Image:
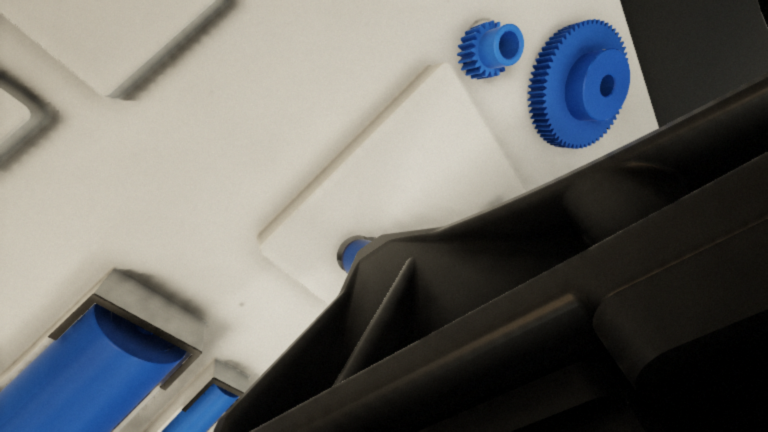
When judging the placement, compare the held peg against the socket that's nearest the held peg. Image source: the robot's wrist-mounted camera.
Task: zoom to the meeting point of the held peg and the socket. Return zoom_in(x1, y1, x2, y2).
zoom_in(310, 210, 410, 310)
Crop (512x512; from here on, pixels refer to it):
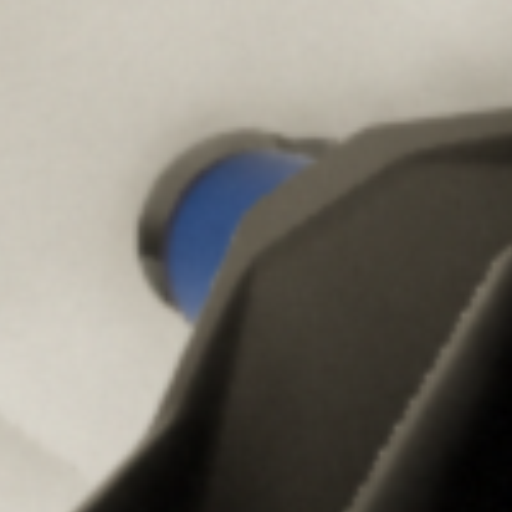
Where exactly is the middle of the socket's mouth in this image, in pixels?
[237, 228]
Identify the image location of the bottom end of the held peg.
[252, 247]
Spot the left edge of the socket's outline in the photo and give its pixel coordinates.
[137, 244]
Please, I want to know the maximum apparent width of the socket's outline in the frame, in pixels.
207
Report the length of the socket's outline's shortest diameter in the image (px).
179
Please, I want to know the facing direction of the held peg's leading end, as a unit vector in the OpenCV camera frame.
[-0.47, -0.02, 0.88]
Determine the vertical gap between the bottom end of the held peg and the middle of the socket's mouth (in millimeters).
3.2
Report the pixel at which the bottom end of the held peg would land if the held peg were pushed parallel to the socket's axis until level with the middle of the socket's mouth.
[239, 233]
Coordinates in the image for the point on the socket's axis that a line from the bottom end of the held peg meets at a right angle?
[250, 242]
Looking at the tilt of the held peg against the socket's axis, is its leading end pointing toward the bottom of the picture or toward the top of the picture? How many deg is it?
13° down
